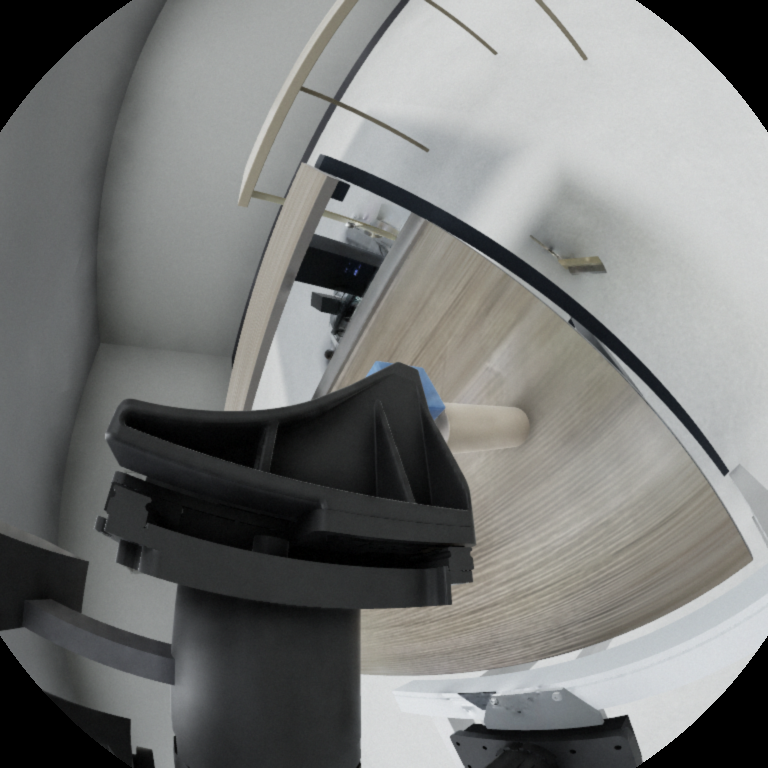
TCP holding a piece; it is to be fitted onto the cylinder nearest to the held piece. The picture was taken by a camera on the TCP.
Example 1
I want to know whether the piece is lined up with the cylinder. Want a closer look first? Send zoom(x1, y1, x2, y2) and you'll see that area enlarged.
zoom(350, 340, 500, 490)
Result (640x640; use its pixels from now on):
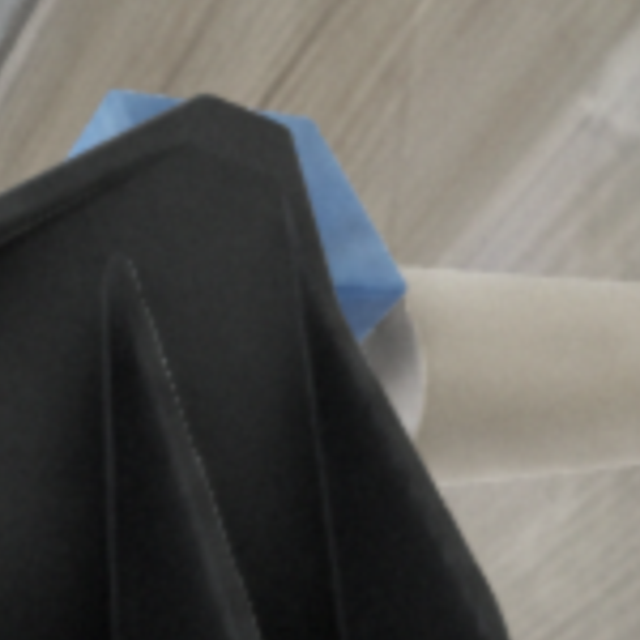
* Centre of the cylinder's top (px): (337, 379)
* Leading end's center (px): (292, 278)
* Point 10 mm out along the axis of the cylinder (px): (279, 379)
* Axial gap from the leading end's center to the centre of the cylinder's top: 11 mm
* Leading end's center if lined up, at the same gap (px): (270, 379)
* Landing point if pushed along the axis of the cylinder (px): (359, 282)

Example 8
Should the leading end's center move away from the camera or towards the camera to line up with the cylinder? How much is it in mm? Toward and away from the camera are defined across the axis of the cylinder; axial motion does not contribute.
Away, 3 mm

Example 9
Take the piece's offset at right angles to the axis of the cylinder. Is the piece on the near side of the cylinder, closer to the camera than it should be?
Yes

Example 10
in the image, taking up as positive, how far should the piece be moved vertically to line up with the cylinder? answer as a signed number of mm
-12 mm

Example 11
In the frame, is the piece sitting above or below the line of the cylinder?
Above
